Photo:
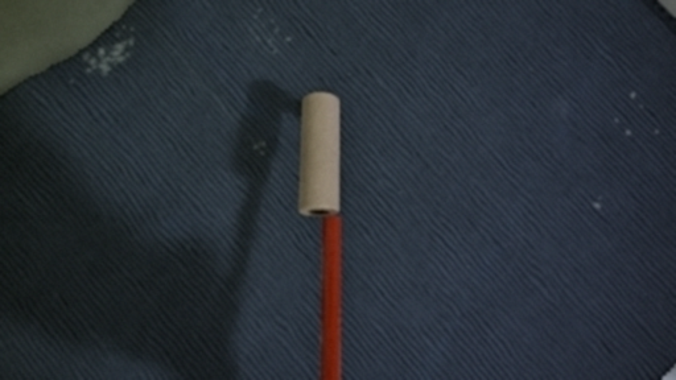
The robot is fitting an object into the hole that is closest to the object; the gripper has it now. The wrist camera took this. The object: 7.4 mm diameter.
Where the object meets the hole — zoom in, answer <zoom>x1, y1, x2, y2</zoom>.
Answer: <zoom>250, 150, 390, 290</zoom>
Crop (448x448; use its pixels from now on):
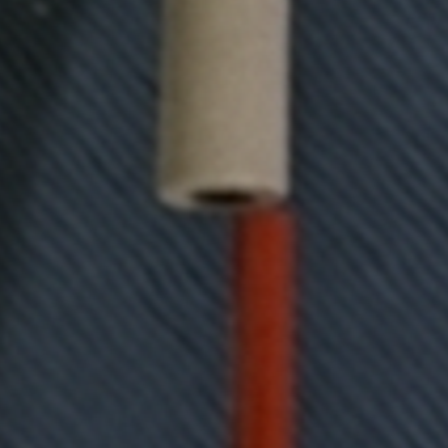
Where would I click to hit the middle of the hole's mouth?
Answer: (221, 197)
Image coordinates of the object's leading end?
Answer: (262, 216)
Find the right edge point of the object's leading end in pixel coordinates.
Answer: (291, 216)
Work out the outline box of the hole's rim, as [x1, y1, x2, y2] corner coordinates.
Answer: [185, 188, 258, 205]
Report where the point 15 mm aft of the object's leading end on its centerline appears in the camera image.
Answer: (261, 335)
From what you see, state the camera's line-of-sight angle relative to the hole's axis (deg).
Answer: 77°
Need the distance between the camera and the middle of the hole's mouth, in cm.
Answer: 15.8 cm
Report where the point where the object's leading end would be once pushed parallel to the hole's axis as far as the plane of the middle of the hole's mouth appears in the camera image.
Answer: (262, 196)
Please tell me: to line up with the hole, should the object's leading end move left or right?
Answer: Left
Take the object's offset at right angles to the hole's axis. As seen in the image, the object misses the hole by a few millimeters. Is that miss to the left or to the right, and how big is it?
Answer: To the right, 5.2 mm
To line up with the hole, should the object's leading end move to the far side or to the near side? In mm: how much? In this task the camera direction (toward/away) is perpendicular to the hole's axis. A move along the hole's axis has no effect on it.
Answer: Unclear from this view: probably between 5.0 mm to the near side and 5.0 mm to the far side. I'd look again from closer, or from another side.
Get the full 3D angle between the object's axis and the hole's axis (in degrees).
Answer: 1°
